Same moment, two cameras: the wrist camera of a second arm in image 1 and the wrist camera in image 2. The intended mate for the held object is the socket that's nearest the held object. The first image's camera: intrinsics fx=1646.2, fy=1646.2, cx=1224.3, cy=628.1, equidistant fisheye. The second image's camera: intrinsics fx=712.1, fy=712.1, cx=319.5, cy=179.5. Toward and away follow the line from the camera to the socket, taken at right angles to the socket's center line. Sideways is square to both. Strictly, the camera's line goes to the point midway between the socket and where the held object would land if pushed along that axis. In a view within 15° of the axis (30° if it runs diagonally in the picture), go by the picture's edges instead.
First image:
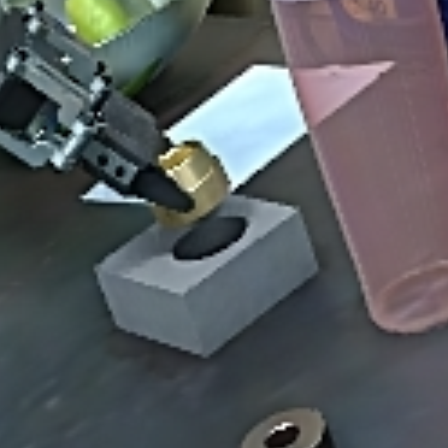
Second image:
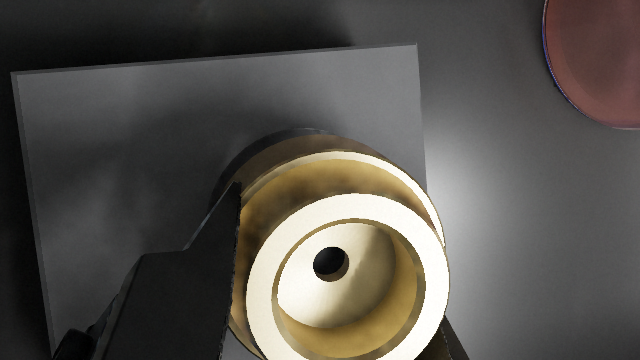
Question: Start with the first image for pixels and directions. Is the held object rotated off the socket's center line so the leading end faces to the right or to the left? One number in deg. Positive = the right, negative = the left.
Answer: 9.0
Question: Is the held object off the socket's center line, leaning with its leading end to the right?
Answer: yes
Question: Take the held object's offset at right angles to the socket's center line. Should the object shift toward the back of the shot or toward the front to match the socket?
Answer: Toward the front
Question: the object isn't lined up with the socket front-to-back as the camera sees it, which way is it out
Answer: back, away from the camera
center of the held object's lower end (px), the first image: [196, 204]
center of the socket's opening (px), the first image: [209, 238]
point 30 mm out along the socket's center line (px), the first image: [191, 185]
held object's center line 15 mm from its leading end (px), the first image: [182, 179]
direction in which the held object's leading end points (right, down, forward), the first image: [0.14, 0.67, 0.73]
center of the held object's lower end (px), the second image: [315, 239]
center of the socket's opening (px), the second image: [302, 225]
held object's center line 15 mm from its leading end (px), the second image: [333, 267]
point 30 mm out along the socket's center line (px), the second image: [351, 253]
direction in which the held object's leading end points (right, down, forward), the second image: [-0.20, -0.23, 0.95]
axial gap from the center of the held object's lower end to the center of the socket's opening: 18.4 mm
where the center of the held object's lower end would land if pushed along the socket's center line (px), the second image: [289, 224]
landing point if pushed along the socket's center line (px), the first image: [207, 236]
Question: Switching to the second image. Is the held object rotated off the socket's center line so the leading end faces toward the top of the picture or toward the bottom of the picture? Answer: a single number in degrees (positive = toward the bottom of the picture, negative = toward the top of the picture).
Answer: -9.3
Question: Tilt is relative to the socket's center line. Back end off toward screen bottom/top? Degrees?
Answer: Toward screen bottom, 9.3°
